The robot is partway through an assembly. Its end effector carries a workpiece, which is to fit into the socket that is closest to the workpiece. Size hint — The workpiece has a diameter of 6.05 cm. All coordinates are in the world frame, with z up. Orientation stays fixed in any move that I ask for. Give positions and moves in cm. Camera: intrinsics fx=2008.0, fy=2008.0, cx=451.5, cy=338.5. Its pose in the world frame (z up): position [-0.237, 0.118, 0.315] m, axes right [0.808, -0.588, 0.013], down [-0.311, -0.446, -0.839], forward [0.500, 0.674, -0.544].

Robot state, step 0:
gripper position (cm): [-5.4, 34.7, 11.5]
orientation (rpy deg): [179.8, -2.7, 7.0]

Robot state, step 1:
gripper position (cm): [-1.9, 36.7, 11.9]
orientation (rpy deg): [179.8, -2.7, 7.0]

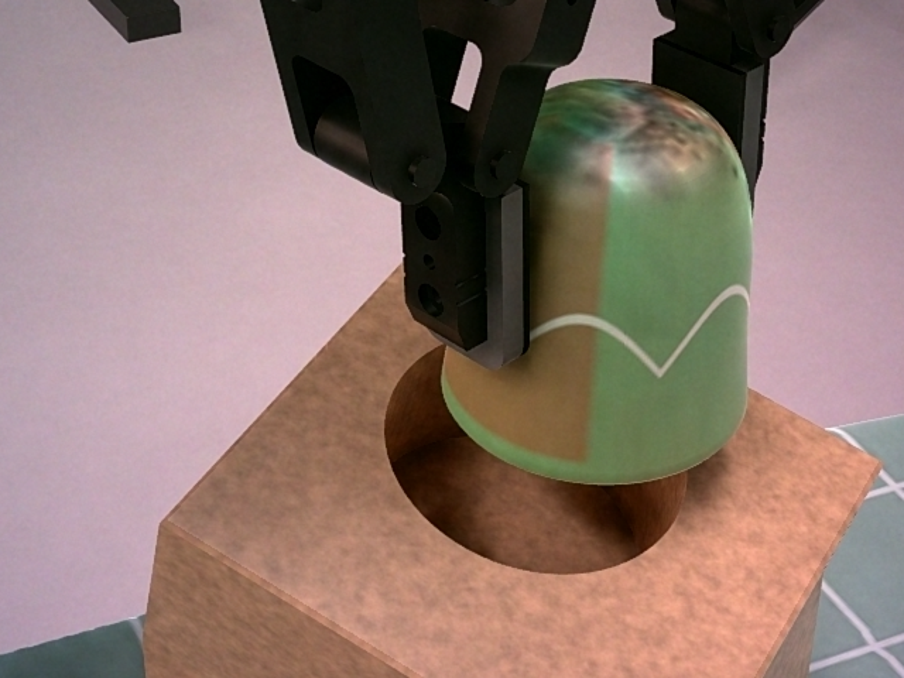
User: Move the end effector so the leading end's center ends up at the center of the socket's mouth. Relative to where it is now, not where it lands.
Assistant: [-1.3, 0.1, -0.9]
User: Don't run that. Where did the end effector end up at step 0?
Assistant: [-5.4, 34.7, 11.5]
